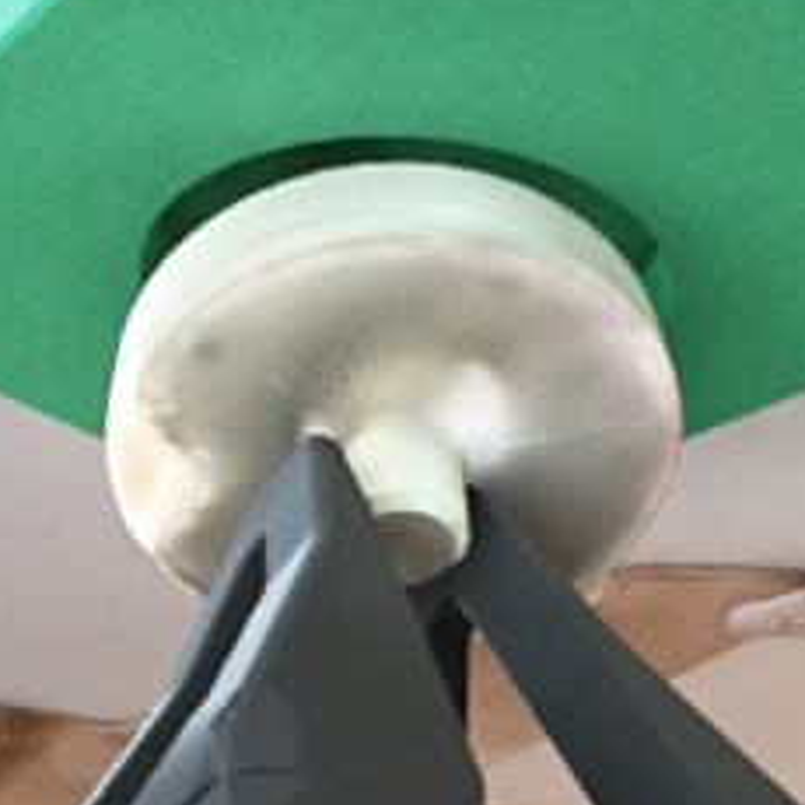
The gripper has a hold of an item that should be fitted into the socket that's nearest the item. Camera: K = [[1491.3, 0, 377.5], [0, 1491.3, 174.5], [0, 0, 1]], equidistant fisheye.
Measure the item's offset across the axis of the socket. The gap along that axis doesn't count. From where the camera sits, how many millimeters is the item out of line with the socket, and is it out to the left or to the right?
0.7 mm, to the left
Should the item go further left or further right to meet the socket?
right
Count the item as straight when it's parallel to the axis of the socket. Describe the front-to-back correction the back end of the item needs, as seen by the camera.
Leaning away from the camera
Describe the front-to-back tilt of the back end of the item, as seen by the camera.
Leaning toward the camera
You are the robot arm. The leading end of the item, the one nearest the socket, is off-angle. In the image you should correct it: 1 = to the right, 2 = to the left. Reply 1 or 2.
1
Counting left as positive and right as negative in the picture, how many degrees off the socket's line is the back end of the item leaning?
-5°
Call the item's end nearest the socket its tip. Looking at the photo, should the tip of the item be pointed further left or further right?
It should be pointed further right.
